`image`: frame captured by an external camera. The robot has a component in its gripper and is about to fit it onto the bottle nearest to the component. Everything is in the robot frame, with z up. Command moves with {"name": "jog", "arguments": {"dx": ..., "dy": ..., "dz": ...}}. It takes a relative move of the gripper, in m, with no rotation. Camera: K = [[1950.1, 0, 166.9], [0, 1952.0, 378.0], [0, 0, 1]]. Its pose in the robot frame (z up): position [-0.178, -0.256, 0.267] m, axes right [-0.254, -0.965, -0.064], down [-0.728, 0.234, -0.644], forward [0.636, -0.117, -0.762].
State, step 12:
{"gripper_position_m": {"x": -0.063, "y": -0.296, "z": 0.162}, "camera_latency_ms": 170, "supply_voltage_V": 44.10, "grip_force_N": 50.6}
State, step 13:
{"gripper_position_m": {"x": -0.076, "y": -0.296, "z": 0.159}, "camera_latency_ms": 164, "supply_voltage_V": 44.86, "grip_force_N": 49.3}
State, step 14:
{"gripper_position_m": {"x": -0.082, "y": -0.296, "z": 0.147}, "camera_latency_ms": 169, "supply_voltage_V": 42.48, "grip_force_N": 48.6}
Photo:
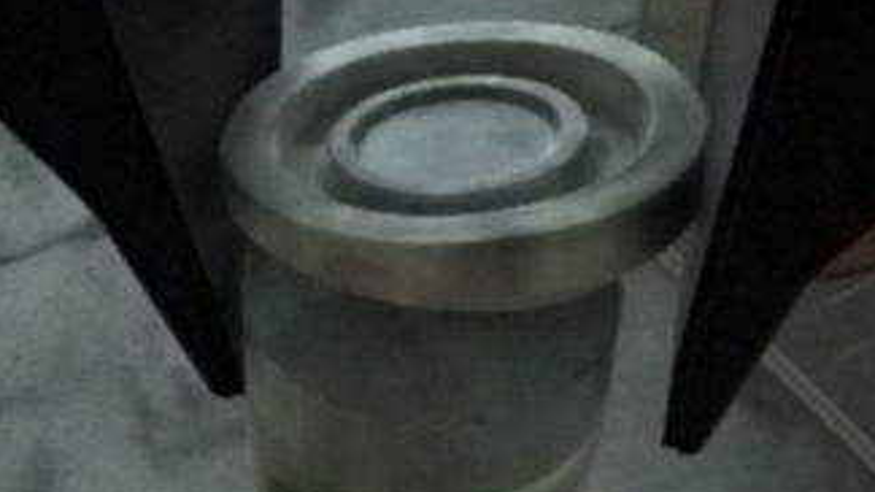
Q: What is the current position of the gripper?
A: {"x": -0.082, "y": -0.296, "z": 0.147}

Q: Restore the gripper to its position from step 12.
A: {"name": "jog", "arguments": {"dx": 0.019, "dy": 0.000, "dz": 0.015}}

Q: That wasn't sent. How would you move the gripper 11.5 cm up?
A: {"name": "jog", "arguments": {"dx": 0.000, "dy": 0.000, "dz": 0.115}}

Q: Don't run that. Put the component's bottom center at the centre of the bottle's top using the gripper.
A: {"name": "jog", "arguments": {"dx": -0.002, "dy": 0.003, "dz": -0.005}}
